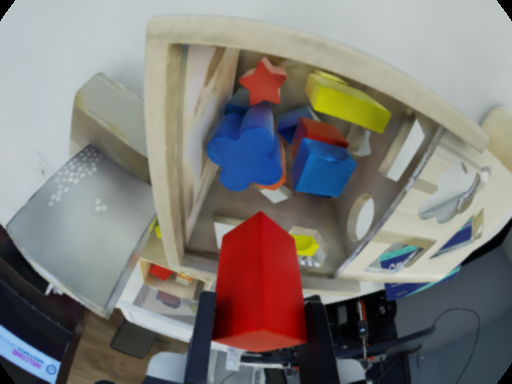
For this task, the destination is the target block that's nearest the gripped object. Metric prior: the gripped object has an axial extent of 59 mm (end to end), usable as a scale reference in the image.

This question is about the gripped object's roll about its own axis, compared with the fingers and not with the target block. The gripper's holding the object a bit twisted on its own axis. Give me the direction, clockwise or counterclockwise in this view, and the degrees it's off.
Clockwise, 35.7°

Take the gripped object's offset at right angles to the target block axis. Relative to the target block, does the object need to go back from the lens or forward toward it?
Back from the lens, 8.1 mm.

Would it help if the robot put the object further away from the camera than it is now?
Yes

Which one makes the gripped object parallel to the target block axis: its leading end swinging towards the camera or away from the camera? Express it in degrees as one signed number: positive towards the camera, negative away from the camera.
4.0

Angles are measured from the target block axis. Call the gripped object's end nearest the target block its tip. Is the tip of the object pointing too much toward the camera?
No

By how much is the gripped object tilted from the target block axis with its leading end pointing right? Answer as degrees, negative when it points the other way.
-4.0

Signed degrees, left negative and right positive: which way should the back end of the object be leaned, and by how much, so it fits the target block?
-4.0°

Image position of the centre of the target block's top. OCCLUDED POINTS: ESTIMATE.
(269, 178)

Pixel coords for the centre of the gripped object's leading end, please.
(258, 236)

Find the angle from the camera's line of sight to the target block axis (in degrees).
35.9

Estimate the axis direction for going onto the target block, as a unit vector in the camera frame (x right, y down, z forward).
[0.09, -0.63, 0.77]

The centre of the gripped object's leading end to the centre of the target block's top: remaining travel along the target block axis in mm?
67.3 mm

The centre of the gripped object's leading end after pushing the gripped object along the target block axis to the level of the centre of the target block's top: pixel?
(265, 169)
